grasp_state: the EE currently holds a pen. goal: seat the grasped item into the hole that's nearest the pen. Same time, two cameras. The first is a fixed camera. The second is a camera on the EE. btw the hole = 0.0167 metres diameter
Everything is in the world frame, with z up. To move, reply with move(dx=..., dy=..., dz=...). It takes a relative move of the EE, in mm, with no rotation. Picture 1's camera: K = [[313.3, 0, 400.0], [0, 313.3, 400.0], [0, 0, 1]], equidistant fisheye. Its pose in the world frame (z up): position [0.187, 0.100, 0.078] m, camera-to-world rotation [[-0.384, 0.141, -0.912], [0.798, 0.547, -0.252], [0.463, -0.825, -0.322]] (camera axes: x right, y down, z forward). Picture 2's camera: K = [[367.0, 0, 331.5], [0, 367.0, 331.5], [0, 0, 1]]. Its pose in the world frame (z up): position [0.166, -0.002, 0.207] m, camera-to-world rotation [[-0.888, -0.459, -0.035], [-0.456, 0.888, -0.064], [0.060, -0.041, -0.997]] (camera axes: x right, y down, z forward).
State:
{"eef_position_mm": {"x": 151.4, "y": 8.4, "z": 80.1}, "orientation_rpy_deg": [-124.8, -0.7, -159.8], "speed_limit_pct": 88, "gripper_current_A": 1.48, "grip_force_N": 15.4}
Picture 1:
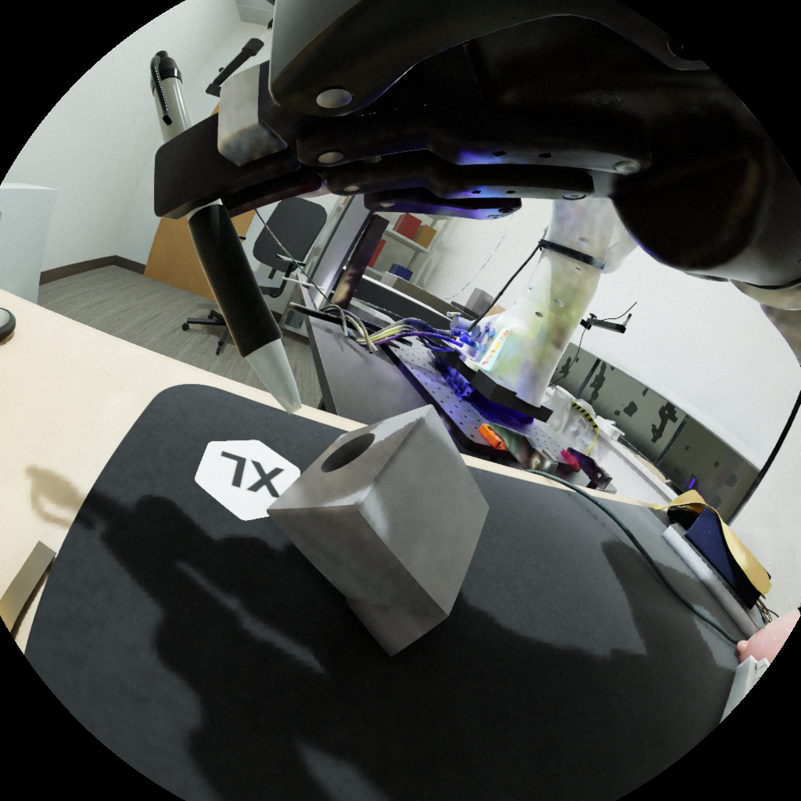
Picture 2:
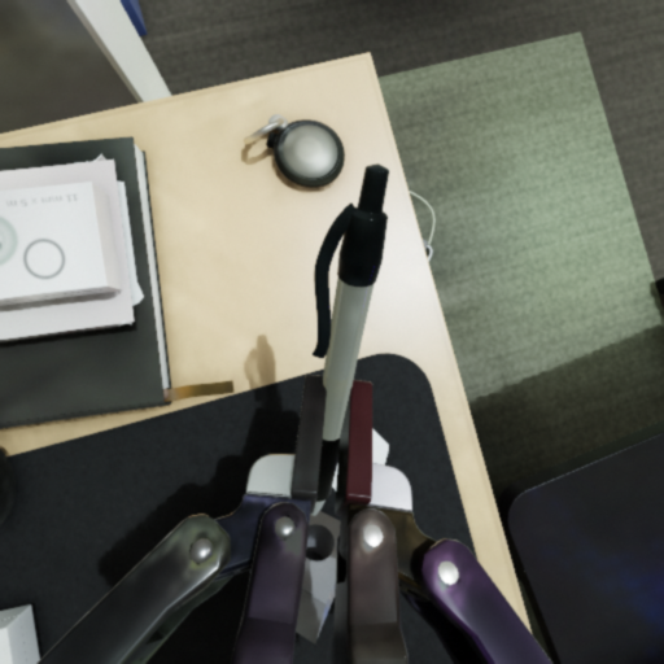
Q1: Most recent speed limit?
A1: 88%
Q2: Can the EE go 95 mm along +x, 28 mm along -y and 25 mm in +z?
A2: move(dx=95.0, dy=-28.0, dz=25.0)
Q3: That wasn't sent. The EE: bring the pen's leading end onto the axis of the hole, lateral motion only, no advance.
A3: move(dx=-3.9, dy=0.7, dz=3.2)
